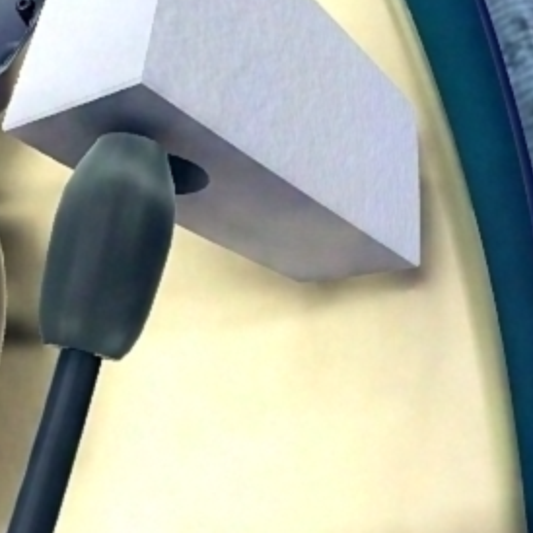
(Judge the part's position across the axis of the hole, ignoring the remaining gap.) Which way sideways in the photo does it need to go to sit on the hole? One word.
right
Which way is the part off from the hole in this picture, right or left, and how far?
Left, 4.0 mm
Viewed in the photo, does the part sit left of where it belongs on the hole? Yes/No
Yes
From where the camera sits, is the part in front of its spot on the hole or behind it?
in front
